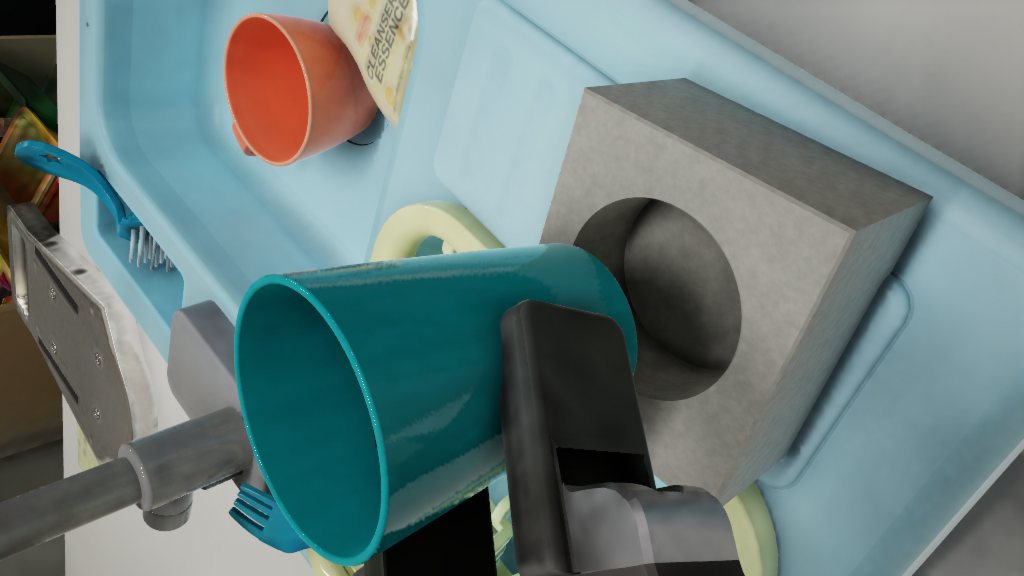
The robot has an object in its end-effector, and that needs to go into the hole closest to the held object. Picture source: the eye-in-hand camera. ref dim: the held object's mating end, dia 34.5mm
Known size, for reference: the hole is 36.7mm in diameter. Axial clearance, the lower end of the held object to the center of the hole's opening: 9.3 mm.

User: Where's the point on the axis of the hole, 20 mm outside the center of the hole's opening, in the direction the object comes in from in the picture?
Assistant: (573, 331)
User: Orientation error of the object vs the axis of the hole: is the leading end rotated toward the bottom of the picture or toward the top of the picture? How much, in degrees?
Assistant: 2.2° down
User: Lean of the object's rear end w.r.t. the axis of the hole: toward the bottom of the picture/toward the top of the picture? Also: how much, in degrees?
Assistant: 2.2° up
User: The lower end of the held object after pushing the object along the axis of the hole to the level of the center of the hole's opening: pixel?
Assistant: (604, 314)
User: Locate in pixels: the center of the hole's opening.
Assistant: (646, 301)
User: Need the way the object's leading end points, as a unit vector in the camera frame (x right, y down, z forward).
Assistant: [0.74, -0.21, 0.64]
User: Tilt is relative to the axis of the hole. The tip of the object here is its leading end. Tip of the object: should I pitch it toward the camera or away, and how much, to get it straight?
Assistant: Away, 3.3°
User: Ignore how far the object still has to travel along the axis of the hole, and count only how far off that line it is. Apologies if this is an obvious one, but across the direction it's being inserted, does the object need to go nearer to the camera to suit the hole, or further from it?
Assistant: nearer
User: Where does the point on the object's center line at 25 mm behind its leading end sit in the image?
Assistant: (461, 366)
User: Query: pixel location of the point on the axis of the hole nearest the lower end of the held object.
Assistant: (614, 314)
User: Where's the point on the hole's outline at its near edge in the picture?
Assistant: (731, 266)
